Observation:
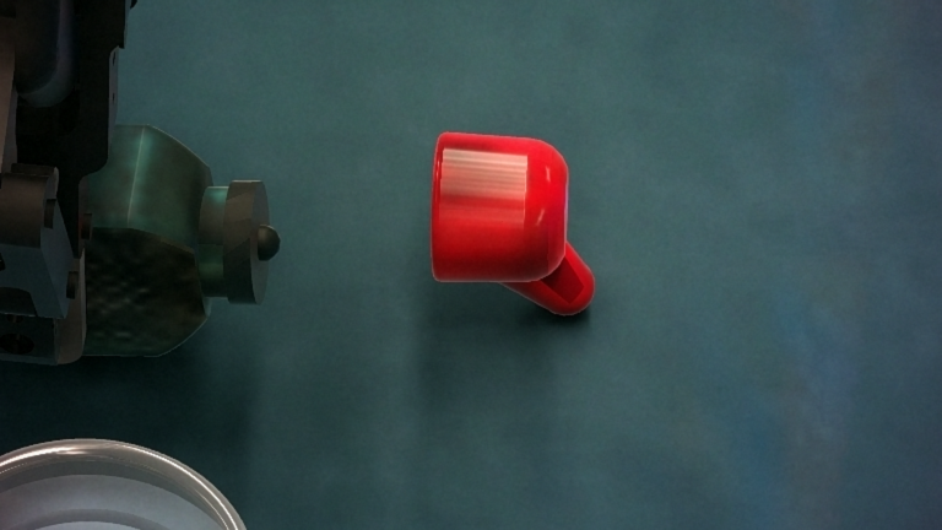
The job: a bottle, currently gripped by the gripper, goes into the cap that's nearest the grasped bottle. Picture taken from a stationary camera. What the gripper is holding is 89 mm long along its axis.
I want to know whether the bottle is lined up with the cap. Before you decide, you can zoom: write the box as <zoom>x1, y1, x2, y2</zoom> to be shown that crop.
<zoom>50, 50, 530, 530</zoom>
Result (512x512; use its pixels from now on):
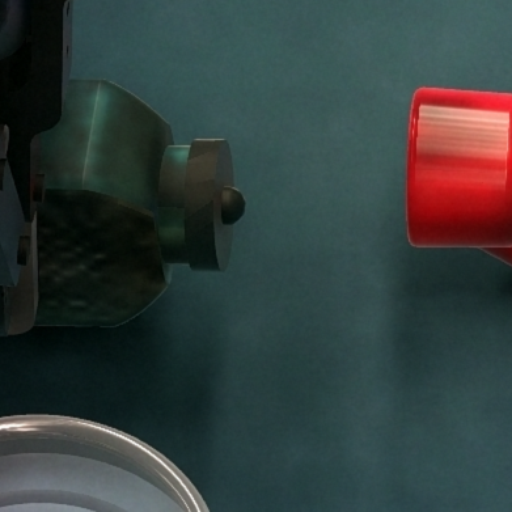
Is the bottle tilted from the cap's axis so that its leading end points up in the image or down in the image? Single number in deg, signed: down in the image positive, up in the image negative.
-1
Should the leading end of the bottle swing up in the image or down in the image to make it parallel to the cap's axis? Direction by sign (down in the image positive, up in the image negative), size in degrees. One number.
1
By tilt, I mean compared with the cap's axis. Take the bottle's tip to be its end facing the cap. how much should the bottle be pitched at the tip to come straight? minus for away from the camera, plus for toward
-3°
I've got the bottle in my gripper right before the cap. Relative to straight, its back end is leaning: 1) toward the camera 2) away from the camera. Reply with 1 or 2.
2
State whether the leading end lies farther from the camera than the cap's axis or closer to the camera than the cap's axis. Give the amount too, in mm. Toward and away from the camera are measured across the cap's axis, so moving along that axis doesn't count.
Unclear from this view: somewhere between 29 mm closer and 14 mm closer. I'd look again from closer, or from another side.
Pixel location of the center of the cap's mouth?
(411,167)
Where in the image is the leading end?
(246,206)
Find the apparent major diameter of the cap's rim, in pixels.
137 px
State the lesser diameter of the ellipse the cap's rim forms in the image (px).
9 px
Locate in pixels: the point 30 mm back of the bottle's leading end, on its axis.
(77,203)
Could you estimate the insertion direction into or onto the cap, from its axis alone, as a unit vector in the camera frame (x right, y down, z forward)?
[1.00, 0.04, -0.06]
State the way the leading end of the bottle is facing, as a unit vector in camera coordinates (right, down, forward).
[0.99, 0.02, -0.10]
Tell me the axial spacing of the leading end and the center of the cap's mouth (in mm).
28 mm
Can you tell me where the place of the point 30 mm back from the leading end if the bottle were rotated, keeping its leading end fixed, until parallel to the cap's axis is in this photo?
(76,199)
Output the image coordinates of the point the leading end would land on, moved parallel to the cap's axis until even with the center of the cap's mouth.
(403,212)
